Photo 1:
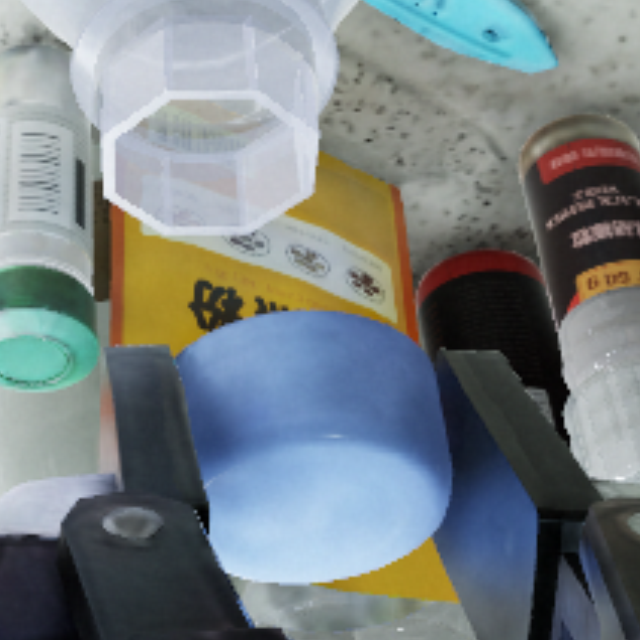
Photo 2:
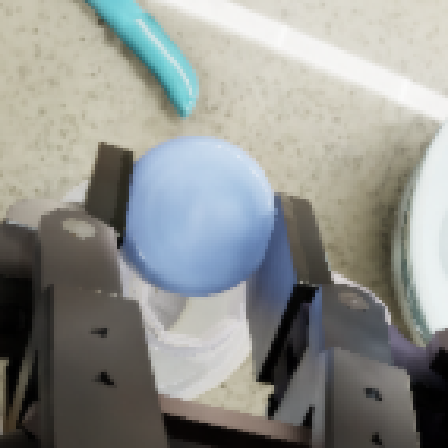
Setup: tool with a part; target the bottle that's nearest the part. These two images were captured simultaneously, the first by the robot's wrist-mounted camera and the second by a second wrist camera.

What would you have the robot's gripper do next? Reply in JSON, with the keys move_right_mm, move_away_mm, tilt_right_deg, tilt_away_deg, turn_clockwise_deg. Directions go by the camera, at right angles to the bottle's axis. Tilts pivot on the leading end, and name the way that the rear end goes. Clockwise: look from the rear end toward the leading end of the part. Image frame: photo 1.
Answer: {"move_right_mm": -7.4, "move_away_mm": -15.8, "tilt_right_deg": -2, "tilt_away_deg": 2, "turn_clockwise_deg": 0}
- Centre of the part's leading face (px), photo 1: (293, 397)
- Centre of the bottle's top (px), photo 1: (209, 166)
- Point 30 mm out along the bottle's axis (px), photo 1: (222, 379)
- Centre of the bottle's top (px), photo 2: (196, 292)
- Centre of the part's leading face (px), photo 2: (187, 217)
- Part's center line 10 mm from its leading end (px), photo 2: (195, 216)
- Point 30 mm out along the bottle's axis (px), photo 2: (224, 297)
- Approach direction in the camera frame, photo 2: [-0.21, 0.21, 0.95]
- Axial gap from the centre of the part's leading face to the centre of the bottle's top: 22.1 mm
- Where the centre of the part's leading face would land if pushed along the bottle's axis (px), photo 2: (171, 223)
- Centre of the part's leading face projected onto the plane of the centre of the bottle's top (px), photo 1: (277, 247)
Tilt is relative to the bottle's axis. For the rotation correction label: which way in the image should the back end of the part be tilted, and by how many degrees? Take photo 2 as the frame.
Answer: Right, 1.9°
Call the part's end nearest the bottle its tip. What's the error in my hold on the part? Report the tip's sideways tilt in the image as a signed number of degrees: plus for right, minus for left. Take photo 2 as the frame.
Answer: 1.9°
